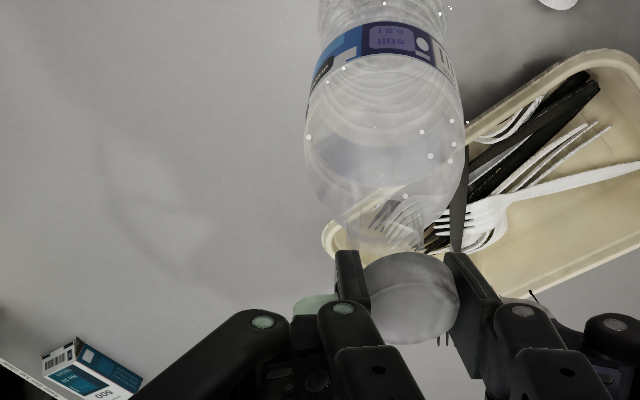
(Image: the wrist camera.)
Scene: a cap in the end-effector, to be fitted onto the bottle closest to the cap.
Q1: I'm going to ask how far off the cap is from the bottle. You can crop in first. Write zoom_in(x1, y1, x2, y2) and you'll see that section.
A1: zoom_in(310, 140, 530, 360)
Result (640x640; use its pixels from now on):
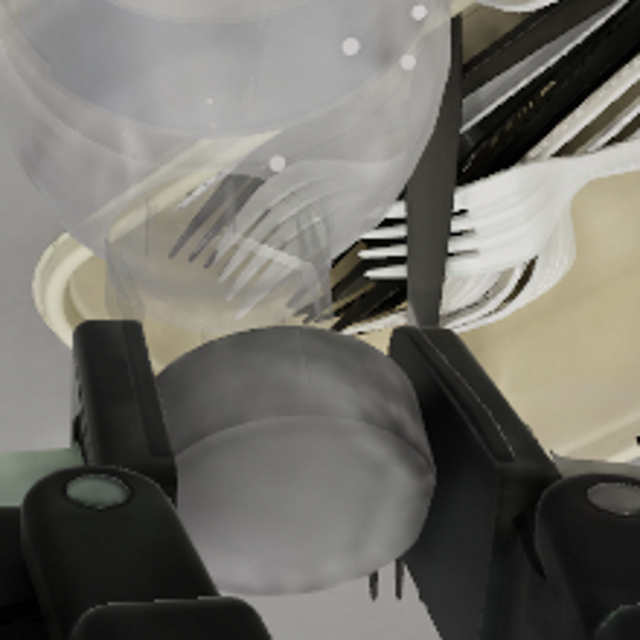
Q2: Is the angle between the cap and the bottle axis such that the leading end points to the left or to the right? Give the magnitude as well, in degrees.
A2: left, 5 degrees
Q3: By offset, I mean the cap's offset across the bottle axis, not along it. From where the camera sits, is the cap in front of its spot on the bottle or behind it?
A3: behind
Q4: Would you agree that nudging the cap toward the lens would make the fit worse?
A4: No
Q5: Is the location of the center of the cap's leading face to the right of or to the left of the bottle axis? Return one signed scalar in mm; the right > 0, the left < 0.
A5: +5.2
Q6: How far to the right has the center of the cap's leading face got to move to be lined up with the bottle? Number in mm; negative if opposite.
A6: -5.2
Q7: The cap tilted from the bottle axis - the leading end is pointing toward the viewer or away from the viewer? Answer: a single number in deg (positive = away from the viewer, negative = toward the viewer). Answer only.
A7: 0
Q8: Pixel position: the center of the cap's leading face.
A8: (271, 419)
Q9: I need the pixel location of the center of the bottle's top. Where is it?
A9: (218, 315)
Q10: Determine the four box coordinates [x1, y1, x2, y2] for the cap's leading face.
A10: [128, 320, 415, 506]
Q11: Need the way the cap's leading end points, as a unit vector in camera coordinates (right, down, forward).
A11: [-0.02, -0.66, 0.75]
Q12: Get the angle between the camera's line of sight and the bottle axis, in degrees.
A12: 47 degrees
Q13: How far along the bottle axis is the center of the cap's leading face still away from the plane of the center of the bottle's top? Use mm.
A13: 9.5 mm
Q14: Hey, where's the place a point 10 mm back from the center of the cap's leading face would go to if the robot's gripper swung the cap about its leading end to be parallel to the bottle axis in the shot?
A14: (275, 498)
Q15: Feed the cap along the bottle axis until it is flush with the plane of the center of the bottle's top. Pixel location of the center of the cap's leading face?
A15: (268, 350)
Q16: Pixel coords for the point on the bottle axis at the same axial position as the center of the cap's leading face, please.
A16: (219, 383)
